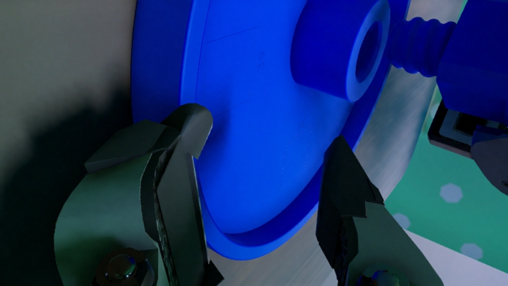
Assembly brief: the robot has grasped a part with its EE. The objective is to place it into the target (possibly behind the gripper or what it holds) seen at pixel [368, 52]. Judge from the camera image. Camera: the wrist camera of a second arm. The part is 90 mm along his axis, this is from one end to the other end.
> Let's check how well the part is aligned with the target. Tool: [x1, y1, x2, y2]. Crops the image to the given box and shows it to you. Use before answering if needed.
[288, 0, 508, 220]
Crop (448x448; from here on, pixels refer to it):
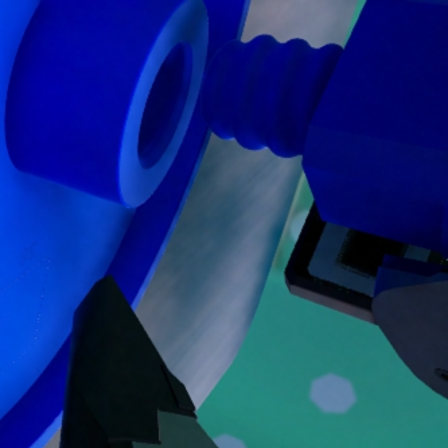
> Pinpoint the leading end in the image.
(217,83)
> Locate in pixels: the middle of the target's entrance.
(165,106)
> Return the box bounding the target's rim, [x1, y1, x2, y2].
[137, 43, 191, 168]
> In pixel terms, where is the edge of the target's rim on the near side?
(145,102)
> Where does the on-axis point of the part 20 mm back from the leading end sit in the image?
(316,102)
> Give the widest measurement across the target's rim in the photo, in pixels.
131
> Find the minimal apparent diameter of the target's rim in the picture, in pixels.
37
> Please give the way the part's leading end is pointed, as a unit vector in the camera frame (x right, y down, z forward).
[-0.75, -0.31, 0.58]
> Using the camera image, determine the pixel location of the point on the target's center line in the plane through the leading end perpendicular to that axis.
(201,116)
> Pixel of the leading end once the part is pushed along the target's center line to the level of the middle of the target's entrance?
(181,74)
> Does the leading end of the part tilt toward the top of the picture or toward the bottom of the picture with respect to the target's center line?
down
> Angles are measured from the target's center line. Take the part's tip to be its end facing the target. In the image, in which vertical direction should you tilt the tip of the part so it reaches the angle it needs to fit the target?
Up
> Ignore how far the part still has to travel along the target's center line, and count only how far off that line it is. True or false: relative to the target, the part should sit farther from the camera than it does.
False
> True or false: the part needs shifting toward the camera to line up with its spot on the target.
True
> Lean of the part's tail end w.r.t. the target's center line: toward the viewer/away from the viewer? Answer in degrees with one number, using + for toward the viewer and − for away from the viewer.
9
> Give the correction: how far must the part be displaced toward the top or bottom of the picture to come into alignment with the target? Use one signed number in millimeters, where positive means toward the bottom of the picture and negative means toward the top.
+6.9 mm
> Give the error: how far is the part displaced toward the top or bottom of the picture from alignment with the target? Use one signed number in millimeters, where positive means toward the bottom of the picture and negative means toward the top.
-6.9 mm
